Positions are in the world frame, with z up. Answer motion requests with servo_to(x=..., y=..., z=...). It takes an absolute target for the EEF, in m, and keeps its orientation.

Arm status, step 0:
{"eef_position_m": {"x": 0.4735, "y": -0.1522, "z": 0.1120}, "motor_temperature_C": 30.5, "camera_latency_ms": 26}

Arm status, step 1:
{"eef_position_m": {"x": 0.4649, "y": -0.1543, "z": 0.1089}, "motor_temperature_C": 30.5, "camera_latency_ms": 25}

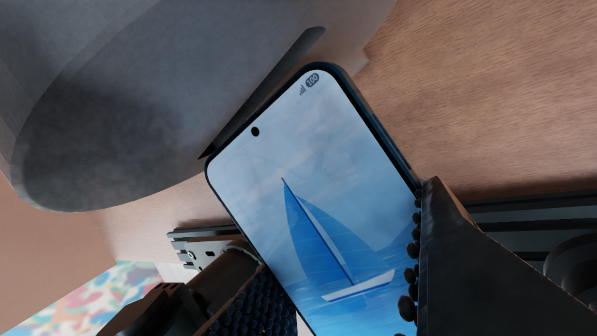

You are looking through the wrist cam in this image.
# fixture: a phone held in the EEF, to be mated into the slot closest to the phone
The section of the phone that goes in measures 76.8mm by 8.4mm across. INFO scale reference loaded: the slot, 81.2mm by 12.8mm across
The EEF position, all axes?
{"x": 0.4649, "y": -0.1543, "z": 0.1089}
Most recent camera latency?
25 ms
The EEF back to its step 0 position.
servo_to(x=0.4735, y=-0.1522, z=0.1120)
